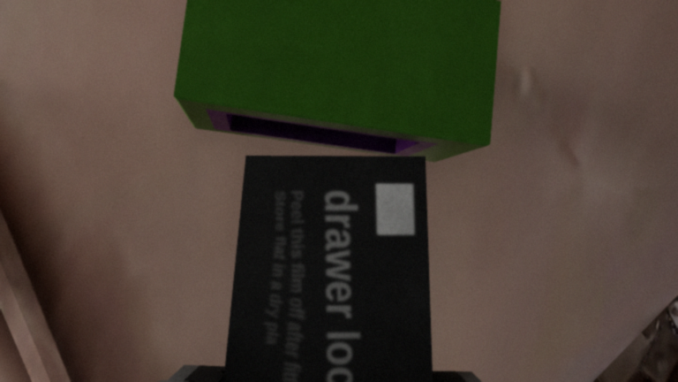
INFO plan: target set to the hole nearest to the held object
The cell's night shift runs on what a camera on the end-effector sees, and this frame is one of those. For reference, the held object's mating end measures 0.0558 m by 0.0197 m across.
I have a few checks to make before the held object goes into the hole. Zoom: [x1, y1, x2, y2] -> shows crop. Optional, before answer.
[120, 2, 500, 382]
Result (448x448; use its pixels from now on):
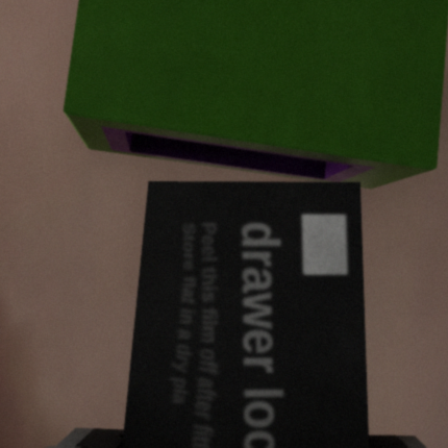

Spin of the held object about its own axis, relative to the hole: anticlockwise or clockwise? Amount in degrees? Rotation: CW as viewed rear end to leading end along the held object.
Anticlockwise, 10°

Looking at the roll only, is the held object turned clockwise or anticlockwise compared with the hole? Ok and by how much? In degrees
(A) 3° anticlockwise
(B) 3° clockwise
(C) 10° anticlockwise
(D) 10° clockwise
C

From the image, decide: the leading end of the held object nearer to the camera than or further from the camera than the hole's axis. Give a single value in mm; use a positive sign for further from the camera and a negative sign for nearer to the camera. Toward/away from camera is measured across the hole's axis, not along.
-5.0

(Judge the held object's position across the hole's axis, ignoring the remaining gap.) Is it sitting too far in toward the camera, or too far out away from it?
Too far in toward the camera

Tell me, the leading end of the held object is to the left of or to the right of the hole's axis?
Right

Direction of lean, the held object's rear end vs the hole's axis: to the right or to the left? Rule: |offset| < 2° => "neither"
Right
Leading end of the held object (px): (254, 185)
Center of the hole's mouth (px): (237, 158)
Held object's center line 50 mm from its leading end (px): (249, 372)
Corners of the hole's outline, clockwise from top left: (125, 131), (353, 165), (324, 179), (130, 151)
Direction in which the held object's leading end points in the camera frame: [0.02, -1.00, 0.09]
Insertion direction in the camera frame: [0.10, -0.99, 0.08]
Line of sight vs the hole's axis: 78°

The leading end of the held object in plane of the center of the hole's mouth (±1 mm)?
No
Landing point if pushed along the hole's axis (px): (257, 156)
